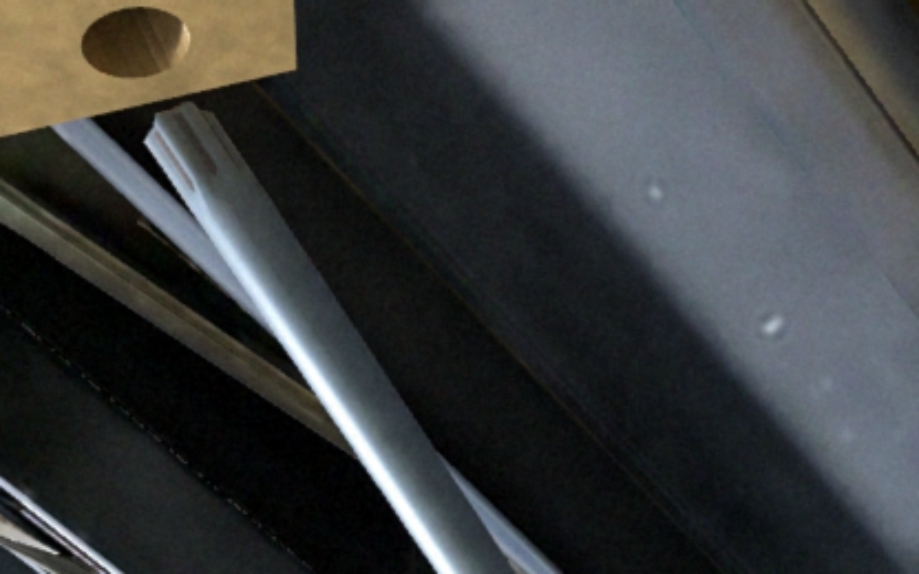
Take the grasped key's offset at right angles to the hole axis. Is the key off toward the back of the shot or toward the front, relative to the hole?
Toward the back
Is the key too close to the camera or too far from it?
Too far
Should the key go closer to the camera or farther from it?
Closer
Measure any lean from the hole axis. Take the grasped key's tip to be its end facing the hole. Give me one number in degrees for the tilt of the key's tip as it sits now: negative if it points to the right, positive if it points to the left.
+9°
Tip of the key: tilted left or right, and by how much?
Left by 9°
